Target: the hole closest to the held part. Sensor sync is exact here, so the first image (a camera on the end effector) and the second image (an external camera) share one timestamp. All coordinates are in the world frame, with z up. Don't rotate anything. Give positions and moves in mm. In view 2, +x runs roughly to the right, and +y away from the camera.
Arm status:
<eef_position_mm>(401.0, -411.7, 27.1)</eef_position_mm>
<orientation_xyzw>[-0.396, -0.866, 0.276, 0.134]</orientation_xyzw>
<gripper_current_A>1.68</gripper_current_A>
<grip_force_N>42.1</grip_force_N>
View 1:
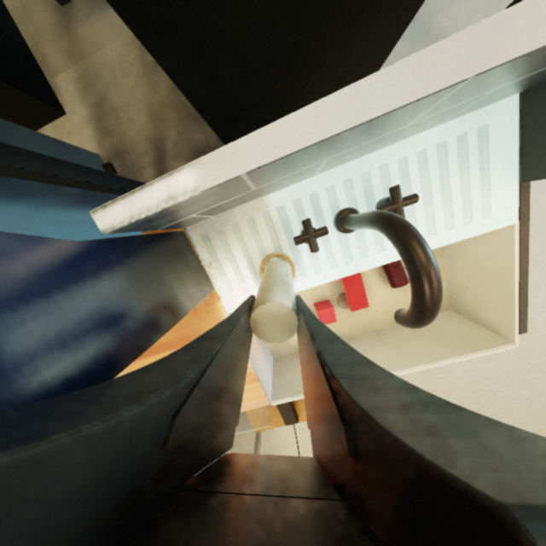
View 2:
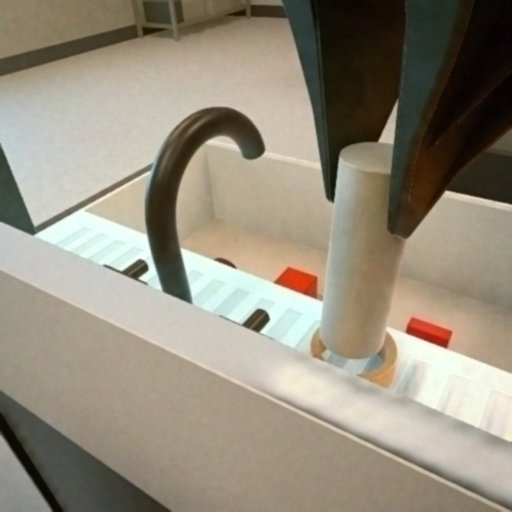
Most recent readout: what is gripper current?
1.68 A
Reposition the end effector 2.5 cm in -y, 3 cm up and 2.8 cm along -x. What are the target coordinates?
(373.0, -436.7, 57.1)
